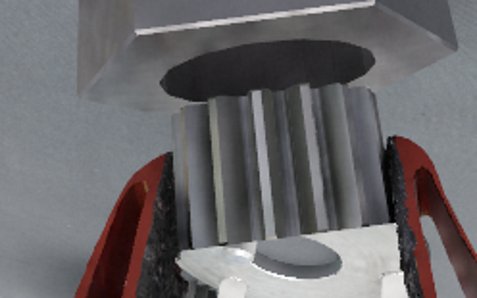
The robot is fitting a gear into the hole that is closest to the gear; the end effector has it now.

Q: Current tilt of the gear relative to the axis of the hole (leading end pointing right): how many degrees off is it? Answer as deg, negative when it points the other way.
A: -0.2
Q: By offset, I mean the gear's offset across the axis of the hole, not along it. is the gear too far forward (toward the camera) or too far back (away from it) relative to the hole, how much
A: too far back, 6.8 mm
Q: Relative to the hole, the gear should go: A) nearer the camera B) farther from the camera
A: A
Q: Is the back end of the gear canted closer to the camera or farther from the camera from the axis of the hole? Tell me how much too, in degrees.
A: 4.0 deg farther
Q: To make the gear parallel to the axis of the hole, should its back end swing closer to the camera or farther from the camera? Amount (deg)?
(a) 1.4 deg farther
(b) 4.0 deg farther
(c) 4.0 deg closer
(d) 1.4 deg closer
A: c
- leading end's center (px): x=273, y=105
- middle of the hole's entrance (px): x=269, y=75
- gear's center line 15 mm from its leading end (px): x=282, y=180
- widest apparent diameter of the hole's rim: 214 px
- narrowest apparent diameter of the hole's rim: 60 px
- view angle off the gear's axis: 80.7 deg
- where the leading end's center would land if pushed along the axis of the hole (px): x=271, y=84
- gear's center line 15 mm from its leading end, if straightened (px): x=281, y=180
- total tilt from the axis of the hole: 4.0 deg
